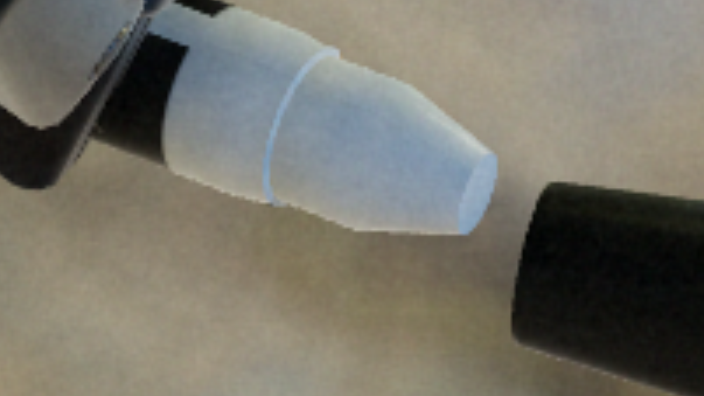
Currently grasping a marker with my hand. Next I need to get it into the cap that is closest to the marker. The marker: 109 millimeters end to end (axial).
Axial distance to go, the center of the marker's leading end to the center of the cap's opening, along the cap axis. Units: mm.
5 mm

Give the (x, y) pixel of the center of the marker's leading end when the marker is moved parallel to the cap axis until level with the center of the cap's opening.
(529, 205)

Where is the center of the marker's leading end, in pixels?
(477, 193)

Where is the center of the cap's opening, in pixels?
(534, 262)

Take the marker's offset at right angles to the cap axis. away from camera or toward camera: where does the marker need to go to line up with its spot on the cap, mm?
away from camera, 9 mm

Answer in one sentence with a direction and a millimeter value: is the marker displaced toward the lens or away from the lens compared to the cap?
It is displaced 9 mm toward the lens.

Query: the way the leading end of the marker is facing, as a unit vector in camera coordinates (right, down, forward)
[0.88, 0.33, -0.34]

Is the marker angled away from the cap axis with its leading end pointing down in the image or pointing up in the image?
Down

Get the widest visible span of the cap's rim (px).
155 px

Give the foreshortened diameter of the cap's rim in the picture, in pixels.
27 px

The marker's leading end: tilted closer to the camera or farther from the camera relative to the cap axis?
Closer

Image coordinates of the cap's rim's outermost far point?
(547, 265)

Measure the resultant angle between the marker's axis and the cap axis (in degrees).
11°
